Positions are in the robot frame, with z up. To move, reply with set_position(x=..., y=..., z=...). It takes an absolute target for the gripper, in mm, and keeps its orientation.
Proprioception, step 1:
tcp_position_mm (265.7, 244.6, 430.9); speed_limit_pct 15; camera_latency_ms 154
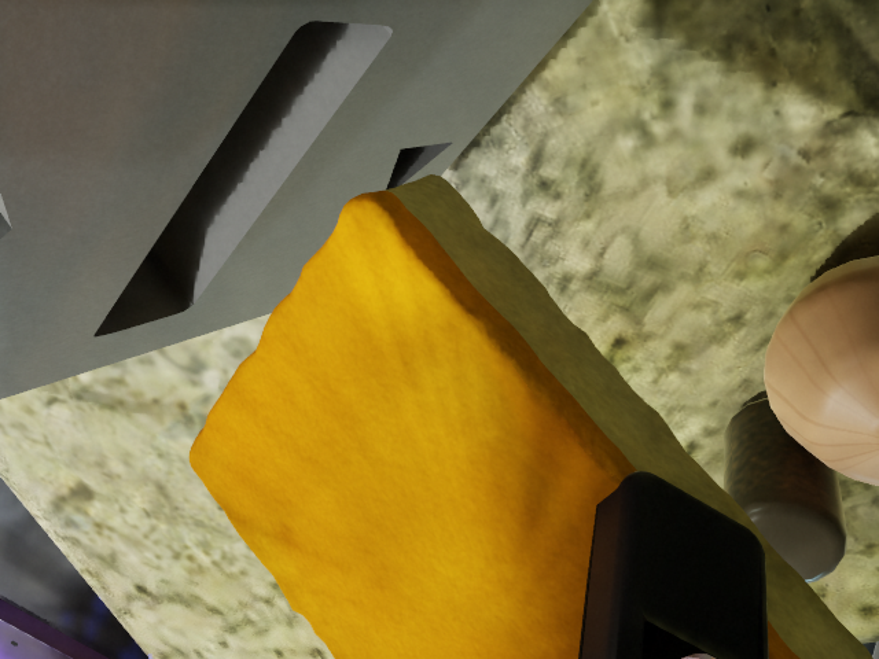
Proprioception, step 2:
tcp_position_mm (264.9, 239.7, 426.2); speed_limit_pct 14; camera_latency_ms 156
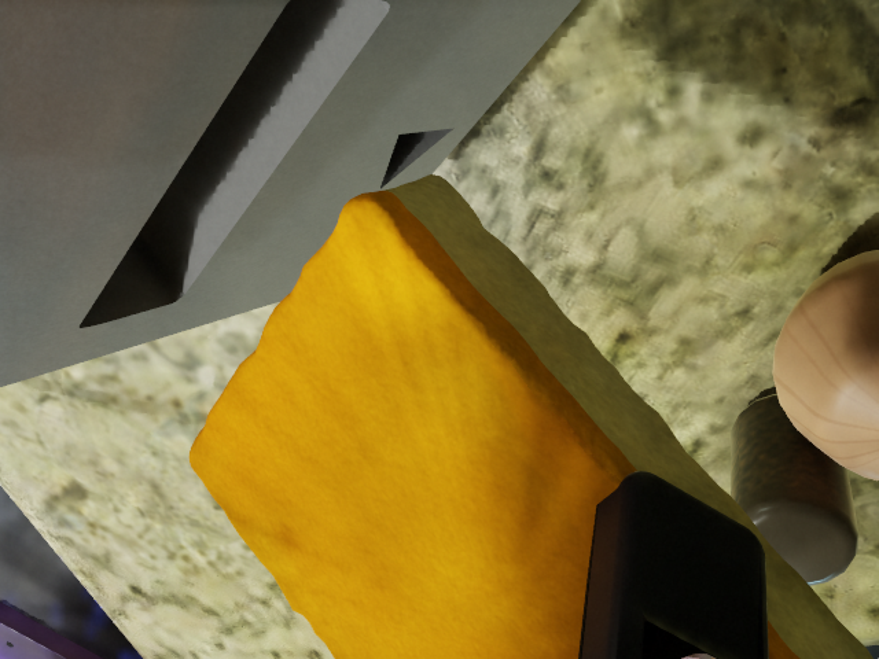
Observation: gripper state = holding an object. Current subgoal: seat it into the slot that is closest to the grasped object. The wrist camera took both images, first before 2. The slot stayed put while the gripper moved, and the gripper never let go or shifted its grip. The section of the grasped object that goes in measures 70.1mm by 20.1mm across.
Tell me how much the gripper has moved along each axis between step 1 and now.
(-0.8, -4.9, -4.7)

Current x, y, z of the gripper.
(264.9, 239.7, 426.2)

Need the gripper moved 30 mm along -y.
set_position(x=264.9, y=209.7, z=426.2)
